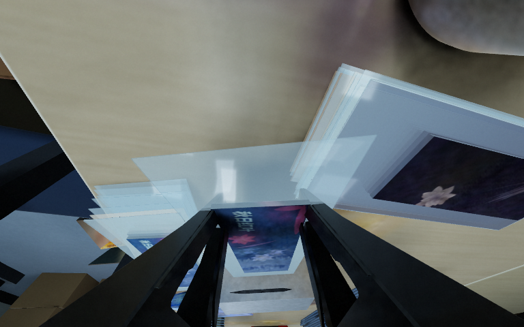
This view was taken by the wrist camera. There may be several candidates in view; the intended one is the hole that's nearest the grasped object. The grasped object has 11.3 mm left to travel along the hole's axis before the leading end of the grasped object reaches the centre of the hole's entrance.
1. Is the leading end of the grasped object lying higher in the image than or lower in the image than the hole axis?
higher
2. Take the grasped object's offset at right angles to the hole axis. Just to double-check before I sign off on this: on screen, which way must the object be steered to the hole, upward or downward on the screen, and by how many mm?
Downward, 12.8 mm
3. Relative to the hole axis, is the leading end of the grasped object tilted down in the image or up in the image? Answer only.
up
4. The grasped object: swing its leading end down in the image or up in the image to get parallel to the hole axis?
down
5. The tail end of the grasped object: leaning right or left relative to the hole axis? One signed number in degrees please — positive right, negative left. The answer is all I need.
0
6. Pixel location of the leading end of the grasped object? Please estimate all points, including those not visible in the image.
(263,275)
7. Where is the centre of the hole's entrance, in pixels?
(260,291)
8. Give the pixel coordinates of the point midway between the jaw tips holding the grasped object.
(261,199)
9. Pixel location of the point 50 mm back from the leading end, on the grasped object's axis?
(262,265)
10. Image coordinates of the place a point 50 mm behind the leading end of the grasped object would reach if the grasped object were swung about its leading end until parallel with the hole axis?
(263,257)
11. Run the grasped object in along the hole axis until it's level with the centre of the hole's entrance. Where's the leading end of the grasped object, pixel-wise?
(263,278)
